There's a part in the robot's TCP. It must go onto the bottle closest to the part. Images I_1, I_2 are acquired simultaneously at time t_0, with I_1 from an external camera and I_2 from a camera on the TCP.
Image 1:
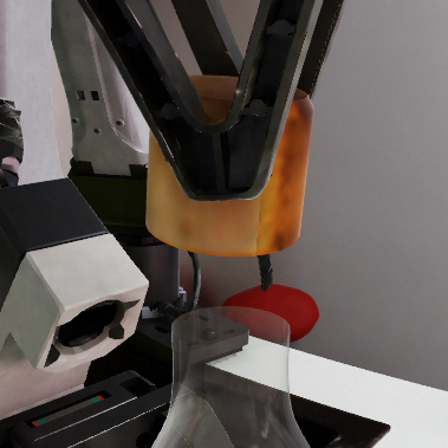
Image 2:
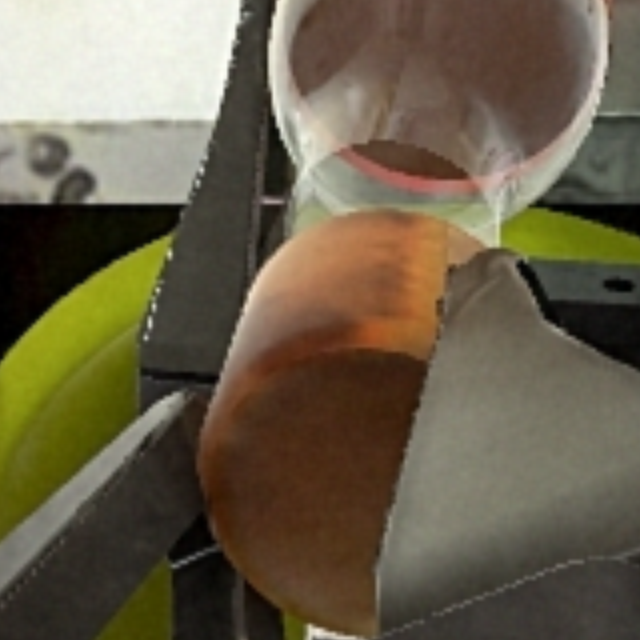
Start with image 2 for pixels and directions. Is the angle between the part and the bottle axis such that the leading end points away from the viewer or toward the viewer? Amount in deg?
8 degrees away
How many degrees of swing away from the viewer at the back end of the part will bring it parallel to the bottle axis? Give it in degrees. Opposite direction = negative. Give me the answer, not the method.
8
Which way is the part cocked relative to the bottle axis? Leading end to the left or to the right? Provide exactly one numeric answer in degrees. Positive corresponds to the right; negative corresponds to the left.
-2
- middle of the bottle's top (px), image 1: [230, 326]
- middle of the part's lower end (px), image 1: [222, 224]
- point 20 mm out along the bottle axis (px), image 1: [231, 238]
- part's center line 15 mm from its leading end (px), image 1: [228, 154]
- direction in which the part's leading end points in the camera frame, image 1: [-0.13, 0.95, 0.28]
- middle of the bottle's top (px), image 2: [390, 237]
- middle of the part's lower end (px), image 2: [387, 349]
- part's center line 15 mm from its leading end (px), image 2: [378, 419]
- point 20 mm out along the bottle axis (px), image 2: [369, 329]
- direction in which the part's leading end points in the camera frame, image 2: [0.14, -0.23, 0.96]
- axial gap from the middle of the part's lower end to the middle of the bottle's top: 23 mm
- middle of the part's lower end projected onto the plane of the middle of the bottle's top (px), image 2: [410, 240]
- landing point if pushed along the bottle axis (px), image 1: [222, 329]
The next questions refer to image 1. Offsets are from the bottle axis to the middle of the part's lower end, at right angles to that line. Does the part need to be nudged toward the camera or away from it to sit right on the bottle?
Away from it
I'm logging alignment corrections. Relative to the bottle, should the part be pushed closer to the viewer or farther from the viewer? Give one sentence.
It should be pushed farther from the viewer.
